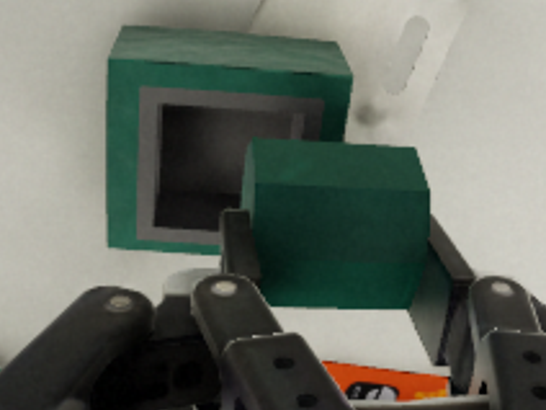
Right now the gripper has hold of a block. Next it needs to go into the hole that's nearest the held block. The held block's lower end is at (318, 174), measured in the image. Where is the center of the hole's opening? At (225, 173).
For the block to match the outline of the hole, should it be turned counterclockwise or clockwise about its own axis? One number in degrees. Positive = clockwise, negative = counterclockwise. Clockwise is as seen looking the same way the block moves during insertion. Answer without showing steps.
0
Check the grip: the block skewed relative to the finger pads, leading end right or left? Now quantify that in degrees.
0°
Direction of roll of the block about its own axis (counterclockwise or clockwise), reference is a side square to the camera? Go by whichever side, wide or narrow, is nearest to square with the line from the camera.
Clockwise
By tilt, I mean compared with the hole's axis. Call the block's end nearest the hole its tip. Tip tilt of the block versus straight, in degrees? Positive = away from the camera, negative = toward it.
-12°
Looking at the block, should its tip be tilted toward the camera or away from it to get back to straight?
away
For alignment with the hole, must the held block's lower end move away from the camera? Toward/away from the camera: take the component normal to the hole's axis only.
Yes
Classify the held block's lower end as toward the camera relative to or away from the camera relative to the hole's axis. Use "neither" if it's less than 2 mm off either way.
Toward
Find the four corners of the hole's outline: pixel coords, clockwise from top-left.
(157, 103), (305, 114), (288, 235), (153, 227)
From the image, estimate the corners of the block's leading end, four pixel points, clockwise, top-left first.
(247, 141), (398, 150), (383, 204), (240, 198)
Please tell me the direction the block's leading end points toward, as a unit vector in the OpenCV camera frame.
[-0.02, -0.64, 0.77]
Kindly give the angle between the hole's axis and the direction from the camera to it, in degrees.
28°
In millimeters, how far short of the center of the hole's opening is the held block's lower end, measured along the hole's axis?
13.5 mm
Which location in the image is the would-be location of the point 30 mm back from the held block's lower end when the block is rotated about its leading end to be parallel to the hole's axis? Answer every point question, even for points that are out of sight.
(333, 236)
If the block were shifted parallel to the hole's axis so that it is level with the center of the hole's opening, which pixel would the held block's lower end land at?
(313, 152)
